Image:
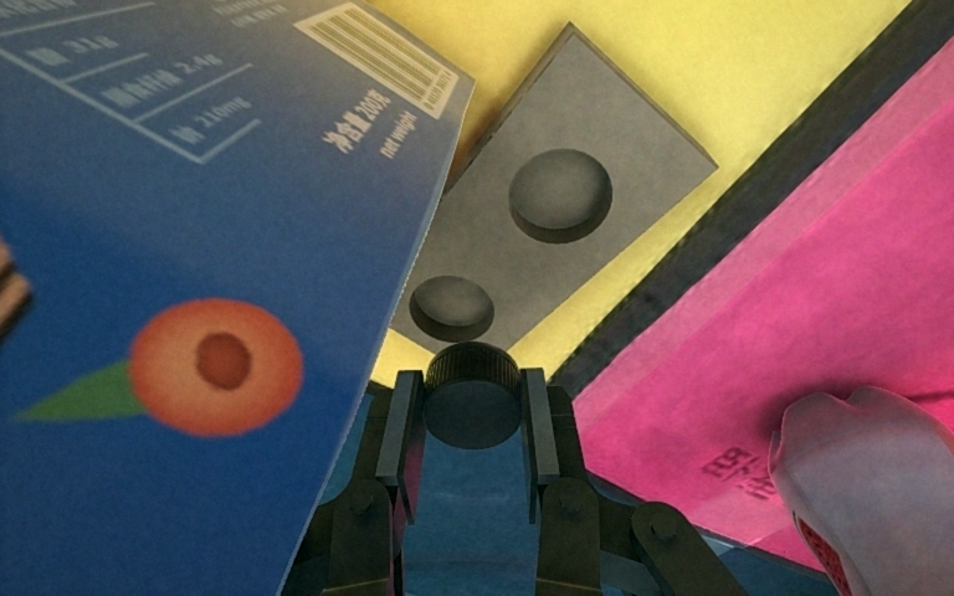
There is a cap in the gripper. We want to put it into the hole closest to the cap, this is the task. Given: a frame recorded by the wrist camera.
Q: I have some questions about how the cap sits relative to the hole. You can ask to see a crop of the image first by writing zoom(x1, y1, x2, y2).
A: zoom(390, 220, 610, 440)
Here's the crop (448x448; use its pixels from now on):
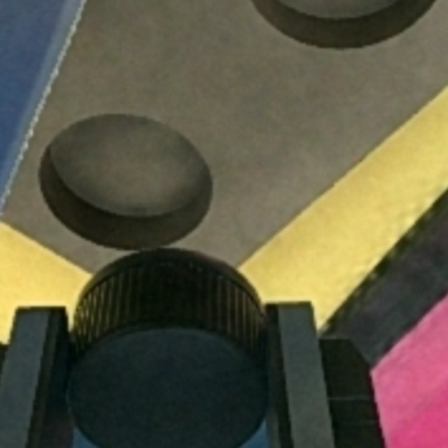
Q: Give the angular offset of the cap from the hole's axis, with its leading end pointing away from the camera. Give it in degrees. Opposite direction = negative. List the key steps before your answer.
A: If it were straight, the cap would be seen about 47° from end-on
It's seen about 41° from end-on
Its rear end leans 47 - 41 = 6° towards the camera, so its leading end points away from the camera
Answer: 6
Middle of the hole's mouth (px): (125, 185)
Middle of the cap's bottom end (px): (169, 322)
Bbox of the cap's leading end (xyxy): [74, 246, 264, 391]
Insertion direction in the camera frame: [0.09, -0.60, 0.79]
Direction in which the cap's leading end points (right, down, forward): [0.02, -0.53, 0.85]
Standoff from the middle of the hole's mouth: 33.1 mm
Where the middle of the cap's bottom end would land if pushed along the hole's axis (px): (186, 190)
